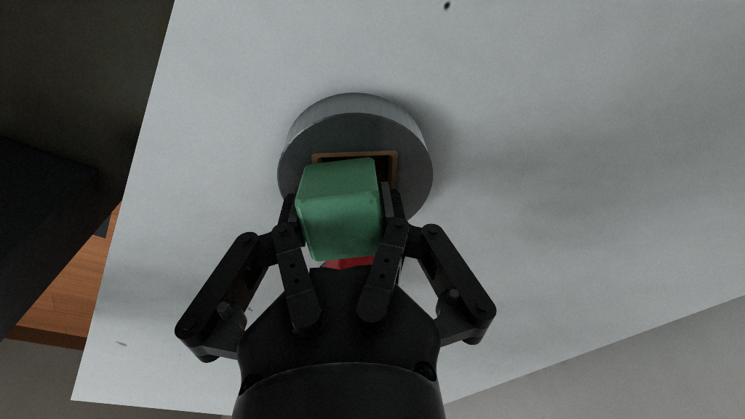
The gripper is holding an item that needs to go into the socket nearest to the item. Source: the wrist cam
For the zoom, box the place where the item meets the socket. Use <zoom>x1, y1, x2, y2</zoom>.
<zoom>270, 130, 440, 300</zoom>
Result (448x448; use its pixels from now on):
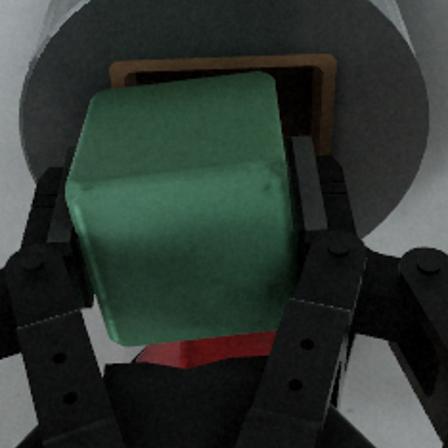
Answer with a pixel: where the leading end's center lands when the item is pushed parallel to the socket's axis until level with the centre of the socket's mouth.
(196,148)
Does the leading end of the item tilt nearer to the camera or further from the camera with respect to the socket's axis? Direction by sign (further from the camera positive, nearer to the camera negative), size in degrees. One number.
8
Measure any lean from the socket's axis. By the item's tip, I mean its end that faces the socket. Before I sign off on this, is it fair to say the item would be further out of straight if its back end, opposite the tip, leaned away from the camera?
No
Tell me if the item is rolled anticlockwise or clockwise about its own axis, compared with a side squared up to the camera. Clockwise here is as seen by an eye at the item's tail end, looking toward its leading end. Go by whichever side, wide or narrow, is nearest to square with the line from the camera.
Anticlockwise
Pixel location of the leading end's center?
(196,156)
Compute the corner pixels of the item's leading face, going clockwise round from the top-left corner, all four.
(91,88), (272,67), (288,216), (130,235)
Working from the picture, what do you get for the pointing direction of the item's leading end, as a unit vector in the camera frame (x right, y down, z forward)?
[-0.05, -0.57, 0.82]
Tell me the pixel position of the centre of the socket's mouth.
(227,148)
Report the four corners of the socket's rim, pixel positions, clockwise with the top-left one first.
(122,72), (323,65), (316,212), (145,219)
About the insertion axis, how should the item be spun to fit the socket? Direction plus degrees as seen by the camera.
CW 5°
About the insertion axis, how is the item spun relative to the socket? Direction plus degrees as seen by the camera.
CCW 5°
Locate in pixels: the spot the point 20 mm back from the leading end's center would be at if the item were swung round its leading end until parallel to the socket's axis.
(195,205)
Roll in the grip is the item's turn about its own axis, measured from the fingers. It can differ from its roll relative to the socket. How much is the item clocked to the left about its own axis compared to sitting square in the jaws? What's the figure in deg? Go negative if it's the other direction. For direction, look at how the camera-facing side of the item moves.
6
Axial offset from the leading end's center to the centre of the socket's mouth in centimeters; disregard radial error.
0.37 cm
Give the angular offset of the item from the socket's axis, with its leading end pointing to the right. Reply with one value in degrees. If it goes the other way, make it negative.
1
